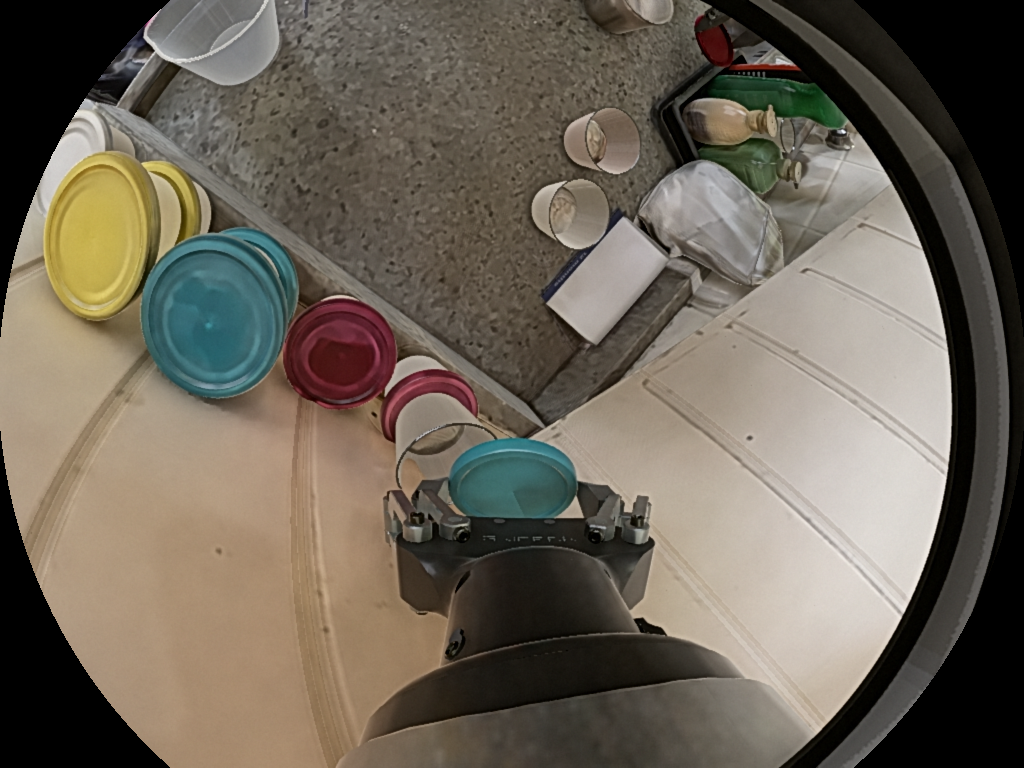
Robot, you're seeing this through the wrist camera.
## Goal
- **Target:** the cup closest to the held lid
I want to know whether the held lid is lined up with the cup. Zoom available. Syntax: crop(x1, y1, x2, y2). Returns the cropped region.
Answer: crop(370, 310, 680, 620)
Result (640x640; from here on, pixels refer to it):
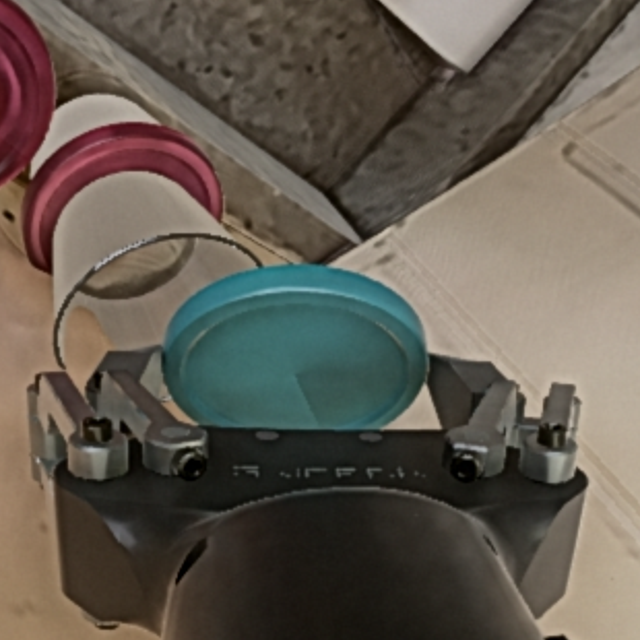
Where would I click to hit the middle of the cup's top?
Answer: x=167, y=328
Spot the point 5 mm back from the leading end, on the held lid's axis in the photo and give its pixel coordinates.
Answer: x=295, y=371
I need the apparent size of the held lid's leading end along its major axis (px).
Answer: 265 px
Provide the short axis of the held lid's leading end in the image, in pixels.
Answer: 166 px
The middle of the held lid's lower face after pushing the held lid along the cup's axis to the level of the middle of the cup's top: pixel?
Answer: x=253, y=293
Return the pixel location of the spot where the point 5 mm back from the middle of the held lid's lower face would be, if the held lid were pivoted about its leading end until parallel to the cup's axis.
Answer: x=301, y=369
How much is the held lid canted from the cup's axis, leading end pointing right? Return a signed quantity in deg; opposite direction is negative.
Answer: +23.8
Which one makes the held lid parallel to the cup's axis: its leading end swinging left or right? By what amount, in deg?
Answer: Left, 23.8 degrees
